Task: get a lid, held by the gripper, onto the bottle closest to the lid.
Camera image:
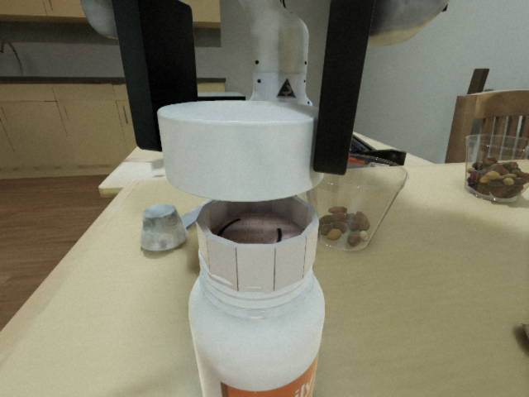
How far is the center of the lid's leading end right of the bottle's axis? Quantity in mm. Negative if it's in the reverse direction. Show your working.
Bottom at (246, 168), bottle at (258, 212)
Gap along the axis ≈ 14.9 mm
Pushed straight on, it lands at (247, 213)
Its miss has a component of 10.7 px left
Scale that way ≈ 3.15 px/mm
Offset = 10.7 / 3.15 = 3.4 mm
Answer: -3.4
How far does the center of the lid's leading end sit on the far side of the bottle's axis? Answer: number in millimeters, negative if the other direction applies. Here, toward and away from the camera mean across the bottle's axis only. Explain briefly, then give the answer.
Bottom at (246, 168), bottle at (258, 212)
Gap along the axis ≈ 14.9 mm
Pushed straight on, it lands at (247, 213)
Its miss has a component of 0.4 px towards the camera
Scale that way ≈ 1.5 px/mm
Offset = 0.4 / 1.5 = 0.3 mm
Answer: -0.3
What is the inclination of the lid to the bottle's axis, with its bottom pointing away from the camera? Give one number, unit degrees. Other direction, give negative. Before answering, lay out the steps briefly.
Bottom at (246, 168)
10 mm back along its center line: (246, 134)
If it were straight, that would be at (245, 133)
The difference has a component of 0.1 px towards the camera
At about 0.72 px/mm, that's 0.1 / 0.72 = 0.1 mm
Its tail end leans asin(0.1 / 10) = 1° that way, so its bottom points away from the camera
Answer: 1
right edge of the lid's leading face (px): (320, 169)
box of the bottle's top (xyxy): [196, 189, 319, 248]
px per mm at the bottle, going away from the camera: 1.5
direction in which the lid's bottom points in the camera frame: [-0.02, 0.90, 0.43]
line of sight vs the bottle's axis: 62°
